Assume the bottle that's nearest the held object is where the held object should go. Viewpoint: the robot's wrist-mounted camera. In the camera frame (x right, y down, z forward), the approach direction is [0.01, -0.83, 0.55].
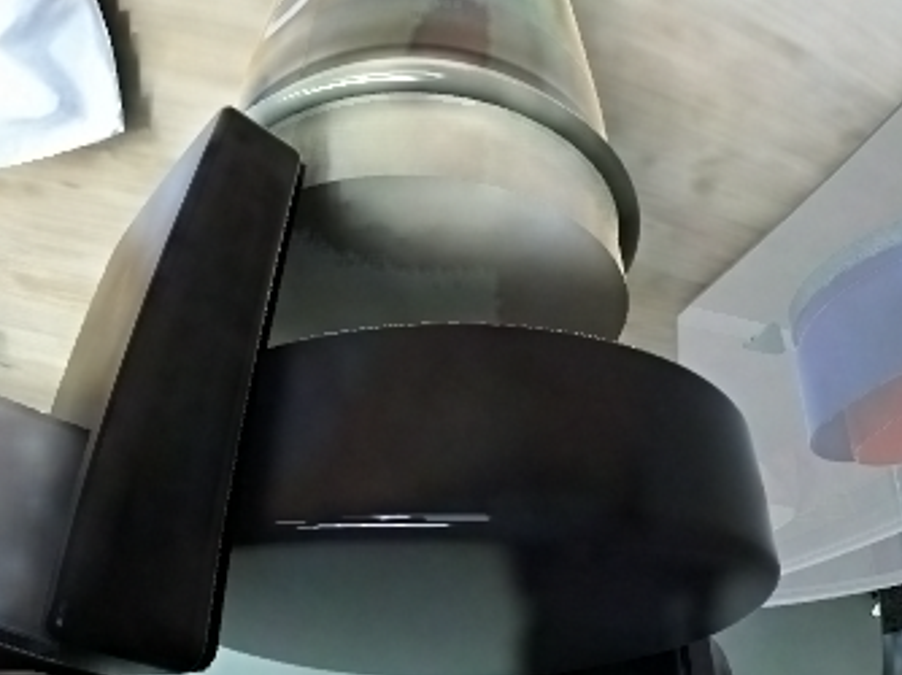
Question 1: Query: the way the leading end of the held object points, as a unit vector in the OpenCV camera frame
[0.01, -0.76, 0.65]
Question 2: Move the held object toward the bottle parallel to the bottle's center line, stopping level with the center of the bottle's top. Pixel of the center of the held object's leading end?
(450,309)
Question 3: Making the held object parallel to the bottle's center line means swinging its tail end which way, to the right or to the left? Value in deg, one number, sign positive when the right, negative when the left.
0
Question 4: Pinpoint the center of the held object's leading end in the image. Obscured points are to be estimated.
(451,507)
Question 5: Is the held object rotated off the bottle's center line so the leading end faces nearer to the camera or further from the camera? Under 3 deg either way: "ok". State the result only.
Further
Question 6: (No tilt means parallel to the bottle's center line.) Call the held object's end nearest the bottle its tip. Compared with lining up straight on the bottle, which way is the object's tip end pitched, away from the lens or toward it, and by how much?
Away from the lens, 7°
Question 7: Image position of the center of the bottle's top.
(409,330)
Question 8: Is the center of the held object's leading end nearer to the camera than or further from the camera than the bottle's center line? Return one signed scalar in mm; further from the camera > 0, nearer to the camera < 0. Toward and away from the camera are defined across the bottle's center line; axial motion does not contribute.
-4
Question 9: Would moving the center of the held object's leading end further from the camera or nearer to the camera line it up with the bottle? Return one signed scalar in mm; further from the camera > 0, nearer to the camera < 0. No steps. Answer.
4
